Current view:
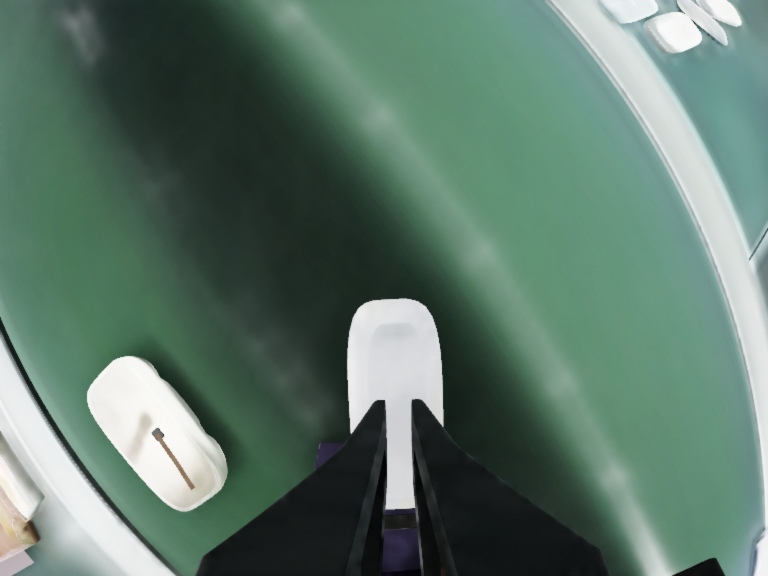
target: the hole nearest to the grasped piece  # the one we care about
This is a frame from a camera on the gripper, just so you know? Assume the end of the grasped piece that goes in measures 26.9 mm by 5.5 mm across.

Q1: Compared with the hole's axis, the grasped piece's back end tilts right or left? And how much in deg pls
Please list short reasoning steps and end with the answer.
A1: Leading end at x=399, y=507
50 mm back along its center line: x=394, y=362
If it were straight, that would be at x=396, y=365
The difference has a component of 2.0 px left
At about 3.35 px/mm, that's 2.0 / 3.35 = 0.6 mm
Its back end leans asin(0.6 / 50) = 1° that way, so its leading end points right
=> Left, 1 degree

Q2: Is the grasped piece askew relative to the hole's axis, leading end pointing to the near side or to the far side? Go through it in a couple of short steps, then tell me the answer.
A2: If it were straight, the grasped piece would be seen about 55° from end-on
It's seen about 60° from end-on
Its back end leans 60 - 55 = 5° to the far side, so its leading end points to the near side
=> Near side

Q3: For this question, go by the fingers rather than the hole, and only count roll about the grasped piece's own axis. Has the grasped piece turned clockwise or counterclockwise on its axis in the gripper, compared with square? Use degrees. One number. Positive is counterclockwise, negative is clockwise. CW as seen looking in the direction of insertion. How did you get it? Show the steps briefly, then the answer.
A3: Across its leading end, its midline runs from x=372, y=508 to x=425, y=506
Square in the fingers, that would run from x=372, y=507 to x=425, y=506
So it's rolled about 1° counterclockwise
=> 1

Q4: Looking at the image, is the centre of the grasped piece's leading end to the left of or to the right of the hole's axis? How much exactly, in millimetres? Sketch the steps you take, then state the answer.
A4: Leading end at x=399, y=507, hole at x=400, y=521
Gap along the axis ≈ 3.9 mm
Pushed straight in, it lands at x=399, y=516
Its miss has a component of 1.6 px left
Scale that way ≈ 3.02 px/mm
Offset = 1.6 / 3.02 = 0.5 mm
=> Left, 0.5 mm

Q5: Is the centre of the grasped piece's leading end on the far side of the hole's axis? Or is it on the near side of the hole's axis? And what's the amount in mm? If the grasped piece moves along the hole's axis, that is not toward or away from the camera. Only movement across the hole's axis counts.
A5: Far side, 3.0 mm

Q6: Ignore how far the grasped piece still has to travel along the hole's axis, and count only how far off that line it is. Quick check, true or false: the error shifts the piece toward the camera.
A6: False

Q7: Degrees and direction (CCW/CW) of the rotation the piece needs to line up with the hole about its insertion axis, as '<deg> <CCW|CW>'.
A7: 5 CCW

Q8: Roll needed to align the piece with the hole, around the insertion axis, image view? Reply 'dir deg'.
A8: ccw 5
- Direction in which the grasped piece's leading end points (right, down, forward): [0.03, 1.00, -0.05]
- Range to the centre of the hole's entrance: 13.4 cm
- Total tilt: 5 degrees
